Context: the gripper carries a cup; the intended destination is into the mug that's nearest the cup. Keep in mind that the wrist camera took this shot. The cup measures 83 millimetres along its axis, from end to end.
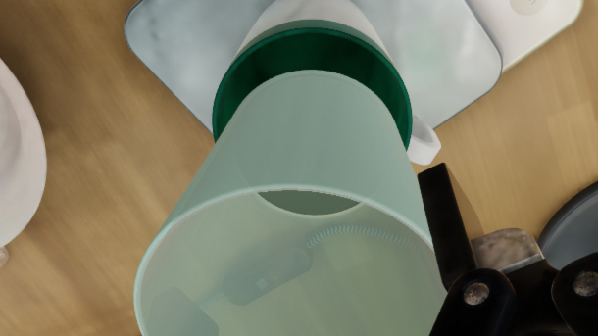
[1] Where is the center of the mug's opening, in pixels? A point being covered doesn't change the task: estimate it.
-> [312, 128]

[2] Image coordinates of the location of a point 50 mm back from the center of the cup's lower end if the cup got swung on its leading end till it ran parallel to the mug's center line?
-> [313, 224]

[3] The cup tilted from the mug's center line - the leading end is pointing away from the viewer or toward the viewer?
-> Toward

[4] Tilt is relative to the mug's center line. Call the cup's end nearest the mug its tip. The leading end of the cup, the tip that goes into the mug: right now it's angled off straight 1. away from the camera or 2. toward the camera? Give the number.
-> 2

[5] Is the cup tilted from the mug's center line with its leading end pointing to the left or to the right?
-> Right

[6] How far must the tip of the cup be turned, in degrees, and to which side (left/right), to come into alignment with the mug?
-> 3 degrees, left

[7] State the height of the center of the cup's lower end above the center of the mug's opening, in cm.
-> 1.7 cm

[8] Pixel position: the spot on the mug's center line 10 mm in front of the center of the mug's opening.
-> [312, 139]

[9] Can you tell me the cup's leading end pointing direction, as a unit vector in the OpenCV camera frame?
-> [0.03, -0.54, 0.84]

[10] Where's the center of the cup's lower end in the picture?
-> [313, 147]

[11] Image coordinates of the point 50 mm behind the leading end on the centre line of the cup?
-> [305, 236]

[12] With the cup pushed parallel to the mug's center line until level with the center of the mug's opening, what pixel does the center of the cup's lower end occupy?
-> [313, 128]

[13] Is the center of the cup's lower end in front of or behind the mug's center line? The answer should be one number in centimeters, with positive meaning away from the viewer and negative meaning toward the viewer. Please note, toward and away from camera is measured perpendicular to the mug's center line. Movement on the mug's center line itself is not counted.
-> 0.0
